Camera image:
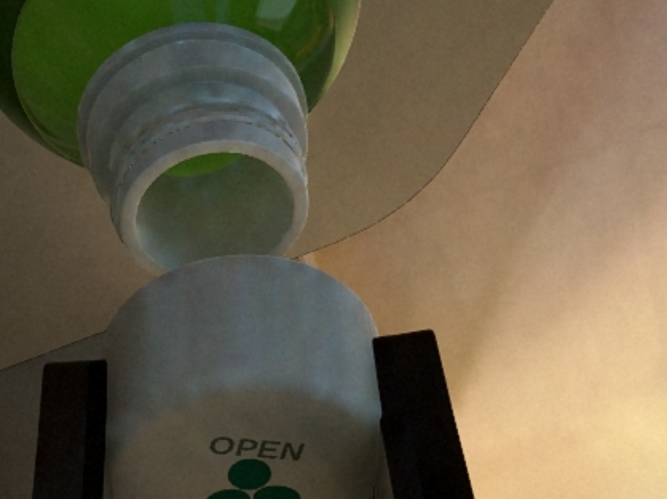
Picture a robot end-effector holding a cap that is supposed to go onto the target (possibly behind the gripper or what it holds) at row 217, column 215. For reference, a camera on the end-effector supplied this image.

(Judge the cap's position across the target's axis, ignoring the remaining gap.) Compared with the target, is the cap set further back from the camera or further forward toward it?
Further forward
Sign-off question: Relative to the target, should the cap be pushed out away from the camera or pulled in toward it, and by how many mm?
Out away from the camera, 7.8 mm
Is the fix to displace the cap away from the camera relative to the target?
Yes
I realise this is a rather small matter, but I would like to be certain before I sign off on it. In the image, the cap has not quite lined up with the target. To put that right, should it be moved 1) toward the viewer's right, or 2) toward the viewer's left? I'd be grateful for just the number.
1
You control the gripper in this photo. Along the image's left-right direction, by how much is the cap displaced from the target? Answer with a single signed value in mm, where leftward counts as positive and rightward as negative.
+0.7 mm
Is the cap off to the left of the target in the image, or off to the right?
It's off to the left.
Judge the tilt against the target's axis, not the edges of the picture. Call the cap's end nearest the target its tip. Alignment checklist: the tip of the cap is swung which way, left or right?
right
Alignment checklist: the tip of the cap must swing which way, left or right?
left
